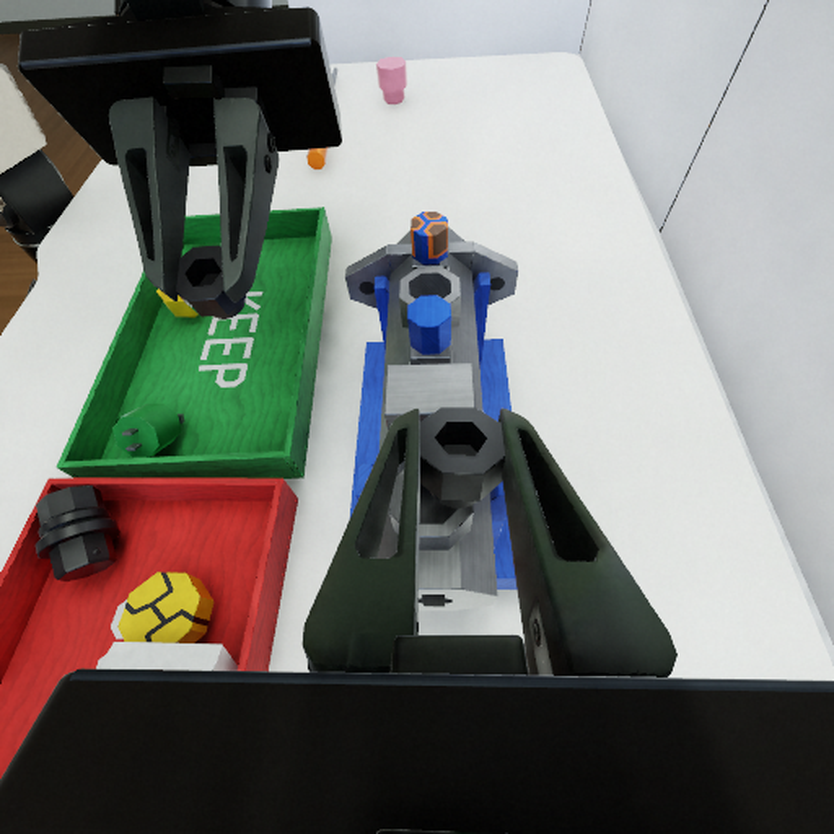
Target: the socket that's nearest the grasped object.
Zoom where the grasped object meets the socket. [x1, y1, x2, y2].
[380, 400, 560, 580]
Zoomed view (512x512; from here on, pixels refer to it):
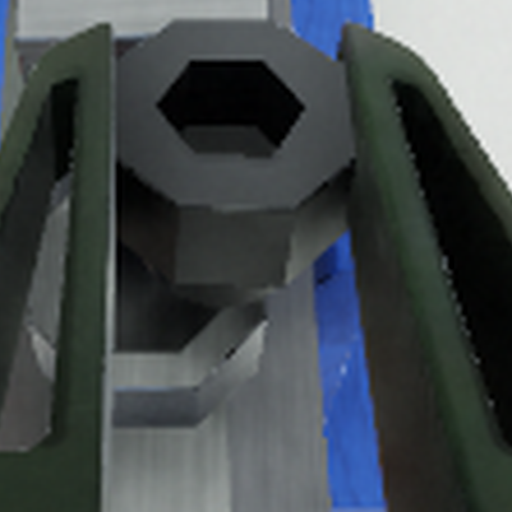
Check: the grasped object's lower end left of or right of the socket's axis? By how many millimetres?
right, 7.9 mm
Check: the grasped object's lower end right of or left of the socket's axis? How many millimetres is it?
right, 7.9 mm
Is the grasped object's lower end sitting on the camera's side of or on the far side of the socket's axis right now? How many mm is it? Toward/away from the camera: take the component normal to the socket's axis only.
far side, 1.5 mm
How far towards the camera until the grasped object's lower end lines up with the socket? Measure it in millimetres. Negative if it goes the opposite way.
+1.5
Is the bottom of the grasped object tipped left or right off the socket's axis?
left
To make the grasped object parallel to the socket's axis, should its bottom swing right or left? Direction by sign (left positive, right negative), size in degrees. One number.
-2
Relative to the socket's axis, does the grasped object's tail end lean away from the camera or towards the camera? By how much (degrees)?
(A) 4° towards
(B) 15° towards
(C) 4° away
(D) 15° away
D
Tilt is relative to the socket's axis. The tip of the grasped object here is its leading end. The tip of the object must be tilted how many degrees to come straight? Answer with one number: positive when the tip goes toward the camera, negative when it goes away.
-15°
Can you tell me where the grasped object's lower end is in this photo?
(218, 242)
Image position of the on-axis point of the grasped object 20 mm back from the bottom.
(229, 113)
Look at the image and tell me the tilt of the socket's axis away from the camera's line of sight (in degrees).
22°
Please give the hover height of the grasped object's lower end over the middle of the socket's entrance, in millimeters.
5.0 mm
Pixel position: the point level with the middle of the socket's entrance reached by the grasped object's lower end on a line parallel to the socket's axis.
(216, 260)
